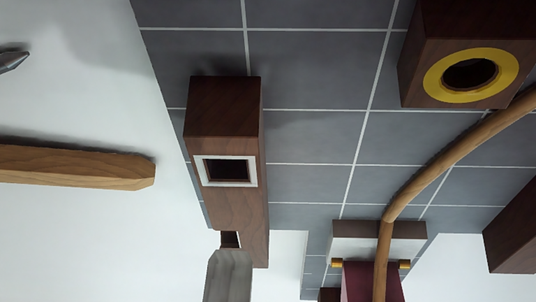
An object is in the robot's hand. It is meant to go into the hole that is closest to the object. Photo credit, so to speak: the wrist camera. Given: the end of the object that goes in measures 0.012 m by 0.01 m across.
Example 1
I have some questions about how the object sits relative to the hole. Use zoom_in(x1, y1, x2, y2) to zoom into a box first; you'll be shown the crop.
zoom_in(120, 62, 360, 302)
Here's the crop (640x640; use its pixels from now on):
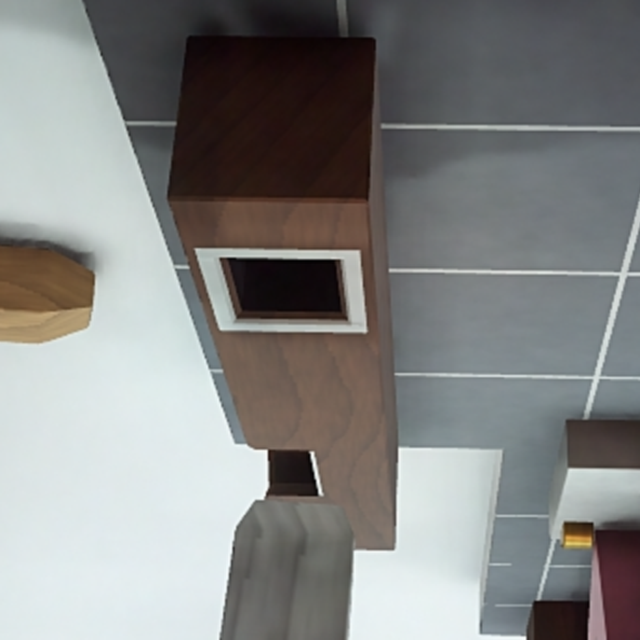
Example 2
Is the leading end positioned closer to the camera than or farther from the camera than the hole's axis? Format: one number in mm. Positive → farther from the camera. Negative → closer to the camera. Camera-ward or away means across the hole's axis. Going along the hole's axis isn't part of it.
-4.7
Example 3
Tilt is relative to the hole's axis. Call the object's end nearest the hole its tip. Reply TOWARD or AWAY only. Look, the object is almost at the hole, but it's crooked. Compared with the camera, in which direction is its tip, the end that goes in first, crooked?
AWAY
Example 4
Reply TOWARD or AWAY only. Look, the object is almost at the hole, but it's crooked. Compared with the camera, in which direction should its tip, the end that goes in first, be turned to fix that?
TOWARD
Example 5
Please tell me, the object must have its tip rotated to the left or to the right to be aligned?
To the left.
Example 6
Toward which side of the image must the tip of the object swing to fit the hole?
Left
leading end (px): (299, 529)
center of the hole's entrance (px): (285, 292)
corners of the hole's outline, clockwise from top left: (220, 260), (338, 261), (346, 322), (237, 321)
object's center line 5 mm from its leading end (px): (293, 581)
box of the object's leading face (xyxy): [248, 495, 349, 560]
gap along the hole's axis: 25.4 mm
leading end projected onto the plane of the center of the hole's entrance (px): (315, 272)
